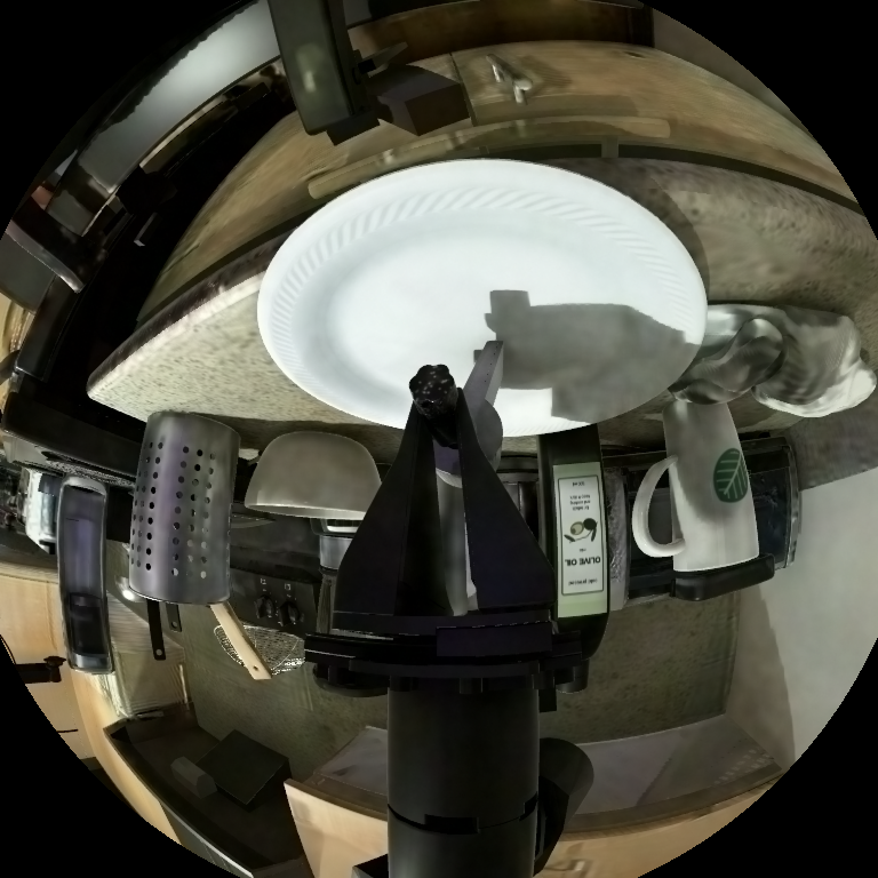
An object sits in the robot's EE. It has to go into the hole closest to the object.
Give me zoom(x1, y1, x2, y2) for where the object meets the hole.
zoom(390, 350, 510, 470)
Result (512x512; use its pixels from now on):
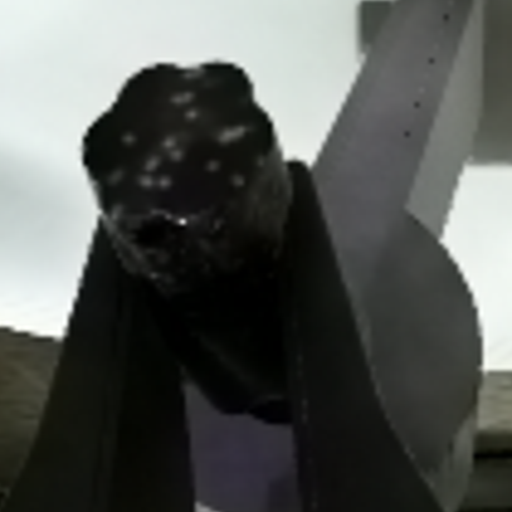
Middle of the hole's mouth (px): (295, 349)
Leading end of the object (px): (249, 342)
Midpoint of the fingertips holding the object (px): (226, 211)
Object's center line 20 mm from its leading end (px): (215, 248)
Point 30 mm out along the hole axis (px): (262, 242)
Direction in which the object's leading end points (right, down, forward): [0.18, 0.39, 0.90]
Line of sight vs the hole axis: 19 degrees
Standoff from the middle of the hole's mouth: 11.1 mm
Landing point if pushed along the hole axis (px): (262, 375)
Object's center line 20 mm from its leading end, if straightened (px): (220, 269)
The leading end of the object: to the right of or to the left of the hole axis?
Left
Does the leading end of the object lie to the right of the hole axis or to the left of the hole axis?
Left
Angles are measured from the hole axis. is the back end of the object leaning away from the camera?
yes
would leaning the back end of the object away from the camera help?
no
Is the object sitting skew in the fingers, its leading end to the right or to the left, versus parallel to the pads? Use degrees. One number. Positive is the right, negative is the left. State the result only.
-1
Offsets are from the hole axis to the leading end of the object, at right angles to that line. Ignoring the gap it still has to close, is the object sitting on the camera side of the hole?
Yes
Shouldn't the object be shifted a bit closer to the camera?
No
